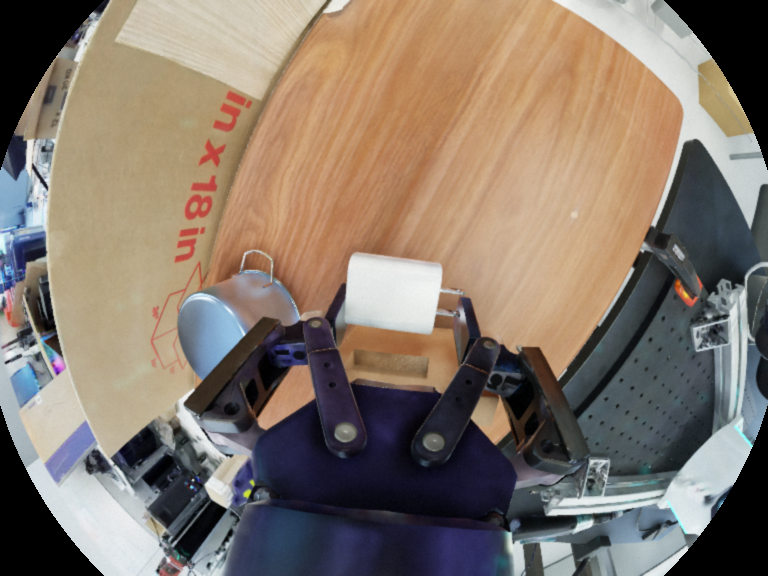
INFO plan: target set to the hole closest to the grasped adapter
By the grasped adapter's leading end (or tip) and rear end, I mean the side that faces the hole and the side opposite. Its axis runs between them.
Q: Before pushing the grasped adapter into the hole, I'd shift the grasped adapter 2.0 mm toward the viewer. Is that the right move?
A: Not yet. Tilt the grasped adapter's rear end 5° to the left, pivoting on its leading end. Turn it 6° clockwise, as seen from its rear end. Then make that move, and guide it straight in.
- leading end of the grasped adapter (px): (388, 325)
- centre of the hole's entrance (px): (387, 363)
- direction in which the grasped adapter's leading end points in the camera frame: [-0.11, 0.96, 0.27]
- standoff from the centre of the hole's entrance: 23.4 mm
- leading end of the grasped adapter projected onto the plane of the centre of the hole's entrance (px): (387, 361)
